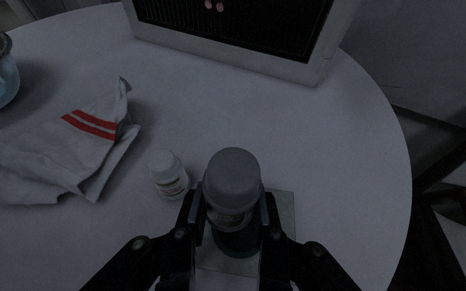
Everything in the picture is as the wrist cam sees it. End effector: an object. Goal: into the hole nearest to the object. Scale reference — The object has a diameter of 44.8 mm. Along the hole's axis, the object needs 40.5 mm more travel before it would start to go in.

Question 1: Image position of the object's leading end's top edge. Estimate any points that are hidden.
[229, 179]

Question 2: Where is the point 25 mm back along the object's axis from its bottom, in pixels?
[230, 194]

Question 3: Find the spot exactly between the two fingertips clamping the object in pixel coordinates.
[229, 191]

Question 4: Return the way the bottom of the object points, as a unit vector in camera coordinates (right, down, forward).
[-0.06, 0.55, 0.83]

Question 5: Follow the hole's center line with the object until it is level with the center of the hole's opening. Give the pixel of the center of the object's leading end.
[227, 215]

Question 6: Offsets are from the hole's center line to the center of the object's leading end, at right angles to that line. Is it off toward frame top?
Yes

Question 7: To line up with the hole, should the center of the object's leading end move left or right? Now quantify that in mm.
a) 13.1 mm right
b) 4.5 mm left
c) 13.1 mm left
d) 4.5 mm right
a

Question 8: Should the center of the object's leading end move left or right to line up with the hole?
right

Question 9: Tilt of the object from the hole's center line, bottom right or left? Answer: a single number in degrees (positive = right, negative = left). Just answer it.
0
